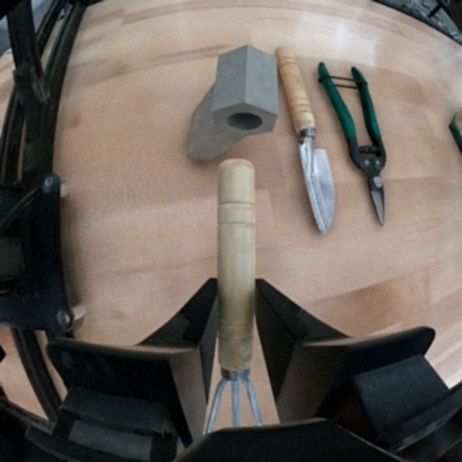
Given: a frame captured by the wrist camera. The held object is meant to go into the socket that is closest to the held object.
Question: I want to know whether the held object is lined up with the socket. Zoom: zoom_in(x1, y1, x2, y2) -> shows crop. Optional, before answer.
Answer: zoom_in(100, 70, 350, 320)
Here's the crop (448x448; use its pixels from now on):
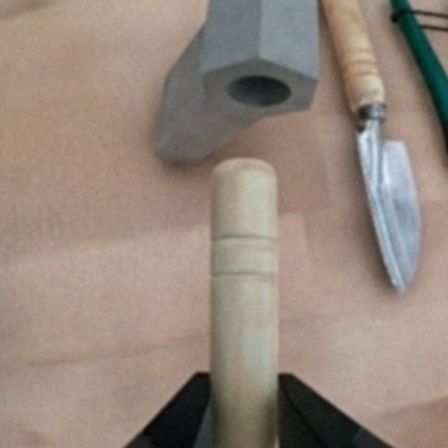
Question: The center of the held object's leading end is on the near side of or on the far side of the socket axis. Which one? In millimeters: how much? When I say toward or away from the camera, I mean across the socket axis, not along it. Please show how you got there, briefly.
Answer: Leading end at (243, 164), socket at (258, 92)
Gap along the axis ≈ 23.5 mm
Pushed straight in, it lands at (248, 87)
Its miss has a component of 3.9 px to the near side
Scale that way ≈ 1.72 px/mm
Offset = 3.9 / 1.72 = 2.3 mm
Answer: Near side, 2.3 mm
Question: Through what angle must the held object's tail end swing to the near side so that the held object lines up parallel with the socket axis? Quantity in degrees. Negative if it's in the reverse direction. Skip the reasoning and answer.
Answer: 0
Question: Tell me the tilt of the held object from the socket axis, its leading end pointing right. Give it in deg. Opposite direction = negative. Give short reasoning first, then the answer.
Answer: Leading end at (243, 164)
50 mm back along its center line: (243, 359)
If it were straight, that would be at (231, 359)
The difference has a component of 12.2 px right
At about 4.01 px/mm, that's 12.2 / 4.01 = 3.0 mm
Its tail end leans asin(3.0 / 50) = 3° that way, so its leading end points left
Answer: -3
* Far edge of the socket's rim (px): (257, 106)
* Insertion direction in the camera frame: [0.06, -1.00, 0.05]
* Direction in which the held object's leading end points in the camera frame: [0.00, -1.00, 0.05]
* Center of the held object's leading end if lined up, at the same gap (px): (254, 168)
